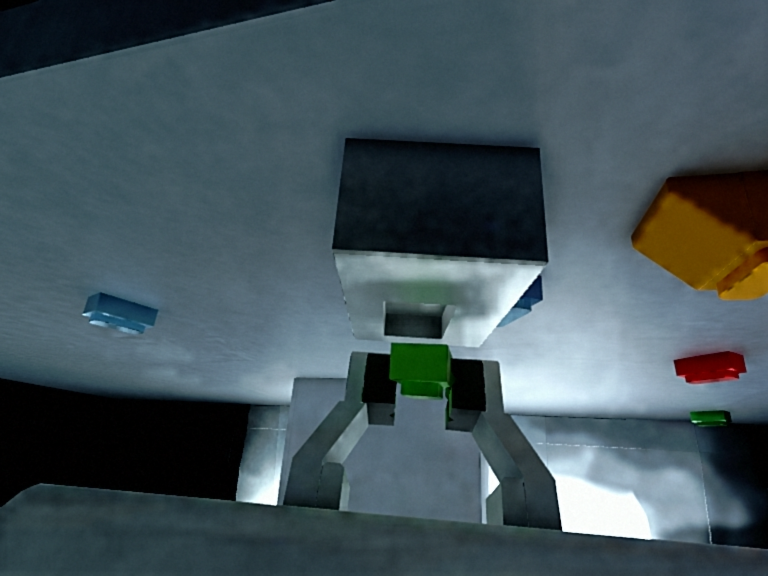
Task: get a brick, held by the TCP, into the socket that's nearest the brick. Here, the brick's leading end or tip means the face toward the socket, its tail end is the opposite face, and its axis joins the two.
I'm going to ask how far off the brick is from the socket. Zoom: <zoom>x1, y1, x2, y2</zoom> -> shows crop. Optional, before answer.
<zoom>350, 270, 500, 420</zoom>
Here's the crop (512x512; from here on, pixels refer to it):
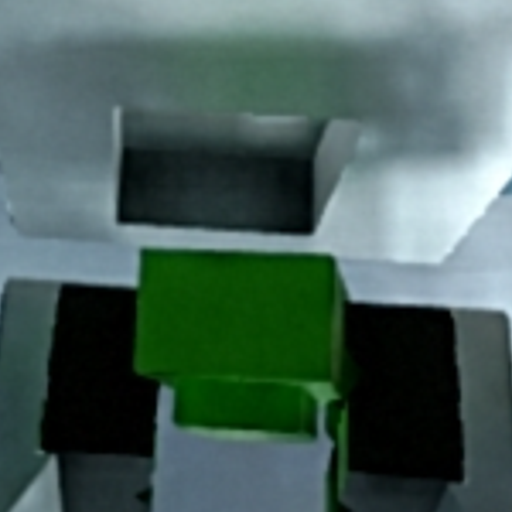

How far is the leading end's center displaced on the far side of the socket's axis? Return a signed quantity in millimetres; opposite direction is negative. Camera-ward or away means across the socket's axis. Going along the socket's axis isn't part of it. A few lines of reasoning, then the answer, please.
Leading end at [255, 277], socket at [225, 179]
Gap along the axis ≈ 8.8 mm
Pushed straight in, it lands at [258, 185]
Its miss has a component of 4.8 px away from the camera
Scale that way ≈ 3.21 px/mm
Offset = 4.8 / 3.21 = 1.5 mm
So: 1.5

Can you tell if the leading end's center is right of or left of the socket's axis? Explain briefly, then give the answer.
Leading end at [255, 277], socket at [225, 179]
Gap along the axis ≈ 8.8 mm
Pushed straight in, it lands at [258, 185]
Its miss has a component of 33.6 px right
Scale that way ≈ 10.79 px/mm
Offset = 33.6 / 10.79 = 3.1 mm
So: Right

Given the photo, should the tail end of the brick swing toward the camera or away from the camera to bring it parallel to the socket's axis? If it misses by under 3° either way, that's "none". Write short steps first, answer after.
If it were straight, the brick would be seen about 76° from end-on
It's seen about 82° from end-on
Its tail end leans 82 - 76 = 6° away from the camera, so its leading end points toward the camera
So: Toward

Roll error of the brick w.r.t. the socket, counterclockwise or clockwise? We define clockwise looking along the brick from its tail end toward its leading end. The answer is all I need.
Counterclockwise

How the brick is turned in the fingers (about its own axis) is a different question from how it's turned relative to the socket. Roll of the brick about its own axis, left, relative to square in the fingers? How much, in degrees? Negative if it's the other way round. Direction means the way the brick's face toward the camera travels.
9

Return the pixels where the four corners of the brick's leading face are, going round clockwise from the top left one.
[137, 246], [334, 253], [352, 302], [193, 296]

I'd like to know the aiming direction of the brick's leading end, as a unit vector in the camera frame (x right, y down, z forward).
[0.06, -0.96, 0.27]
